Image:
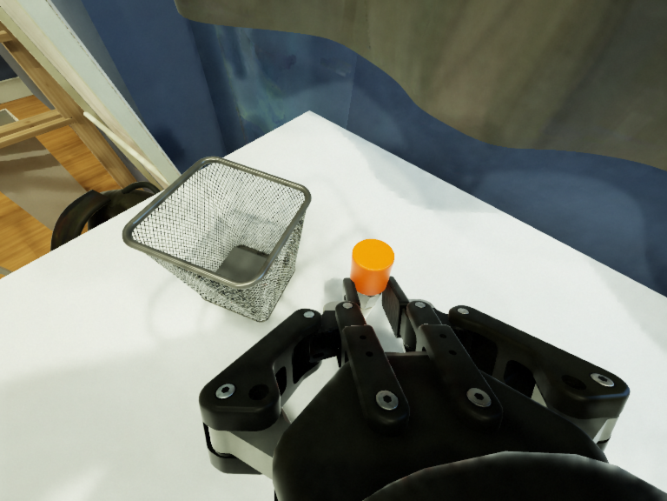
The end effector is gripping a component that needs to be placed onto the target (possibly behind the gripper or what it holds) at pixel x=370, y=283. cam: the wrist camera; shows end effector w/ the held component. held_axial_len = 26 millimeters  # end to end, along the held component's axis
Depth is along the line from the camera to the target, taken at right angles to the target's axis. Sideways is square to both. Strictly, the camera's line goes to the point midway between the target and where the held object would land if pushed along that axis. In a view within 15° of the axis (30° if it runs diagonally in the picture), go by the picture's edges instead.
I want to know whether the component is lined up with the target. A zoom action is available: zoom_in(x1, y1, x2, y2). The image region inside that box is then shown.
zoom_in(300, 220, 400, 320)
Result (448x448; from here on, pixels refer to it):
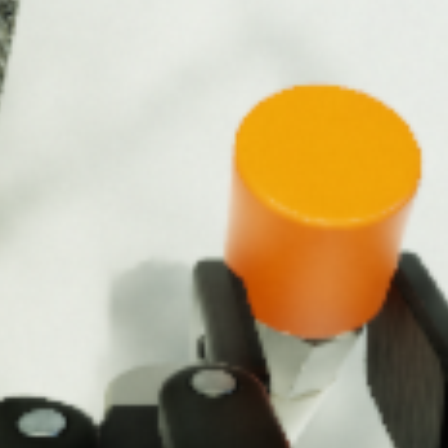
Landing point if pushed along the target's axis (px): [299, 283]
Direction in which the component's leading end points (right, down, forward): [0.00, 0.66, 0.75]

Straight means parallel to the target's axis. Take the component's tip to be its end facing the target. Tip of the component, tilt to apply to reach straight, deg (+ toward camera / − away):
-5°

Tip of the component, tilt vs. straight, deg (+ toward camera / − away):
5°

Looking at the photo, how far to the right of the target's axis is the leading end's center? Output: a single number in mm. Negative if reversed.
-2.3
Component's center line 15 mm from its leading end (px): [318, 204]
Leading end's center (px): [306, 268]

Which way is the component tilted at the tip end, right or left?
Right

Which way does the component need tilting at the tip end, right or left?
Left
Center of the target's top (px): [315, 285]
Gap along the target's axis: 4.9 mm
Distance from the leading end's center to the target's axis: 2.4 mm
